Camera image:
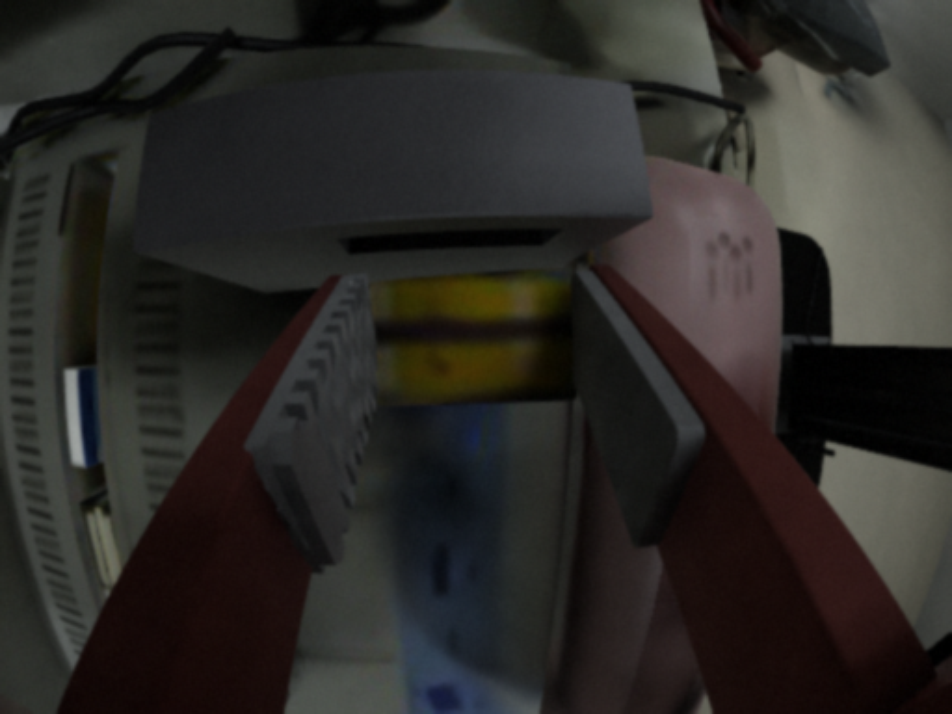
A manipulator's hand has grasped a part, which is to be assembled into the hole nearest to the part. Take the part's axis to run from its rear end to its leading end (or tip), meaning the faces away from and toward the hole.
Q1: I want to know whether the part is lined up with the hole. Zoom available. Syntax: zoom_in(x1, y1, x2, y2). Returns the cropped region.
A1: zoom_in(220, 100, 690, 570)
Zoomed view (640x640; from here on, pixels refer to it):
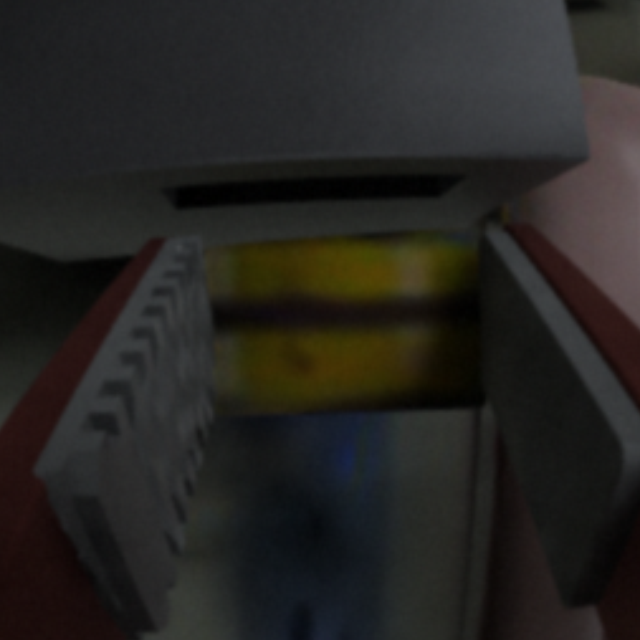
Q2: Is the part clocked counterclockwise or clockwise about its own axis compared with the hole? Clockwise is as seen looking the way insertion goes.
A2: counterclockwise
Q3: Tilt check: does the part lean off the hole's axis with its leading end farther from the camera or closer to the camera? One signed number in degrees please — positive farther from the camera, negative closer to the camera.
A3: -2.7
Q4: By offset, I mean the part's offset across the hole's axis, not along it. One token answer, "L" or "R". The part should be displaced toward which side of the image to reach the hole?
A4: L
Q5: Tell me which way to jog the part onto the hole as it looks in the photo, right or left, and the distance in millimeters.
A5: Left, 3 millimeters
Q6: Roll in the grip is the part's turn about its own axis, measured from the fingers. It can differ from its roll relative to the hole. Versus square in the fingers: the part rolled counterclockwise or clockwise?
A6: counterclockwise
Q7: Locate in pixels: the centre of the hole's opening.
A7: (312, 190)
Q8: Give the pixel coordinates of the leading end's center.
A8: (340, 238)
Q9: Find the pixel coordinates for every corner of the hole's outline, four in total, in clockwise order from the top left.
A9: (157, 187), (468, 174), (439, 197), (176, 209)
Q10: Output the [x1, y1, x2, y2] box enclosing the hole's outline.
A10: [157, 174, 468, 209]
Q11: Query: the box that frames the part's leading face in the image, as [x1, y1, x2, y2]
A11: [201, 226, 479, 252]
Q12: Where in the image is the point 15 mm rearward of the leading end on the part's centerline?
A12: (348, 352)
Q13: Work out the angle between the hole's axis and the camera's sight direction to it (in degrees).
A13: 76.9
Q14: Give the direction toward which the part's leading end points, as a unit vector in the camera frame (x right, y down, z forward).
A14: [-0.07, -0.99, -0.09]
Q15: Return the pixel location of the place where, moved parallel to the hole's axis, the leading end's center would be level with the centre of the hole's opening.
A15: (337, 188)
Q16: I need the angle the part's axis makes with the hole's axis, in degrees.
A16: 2.8
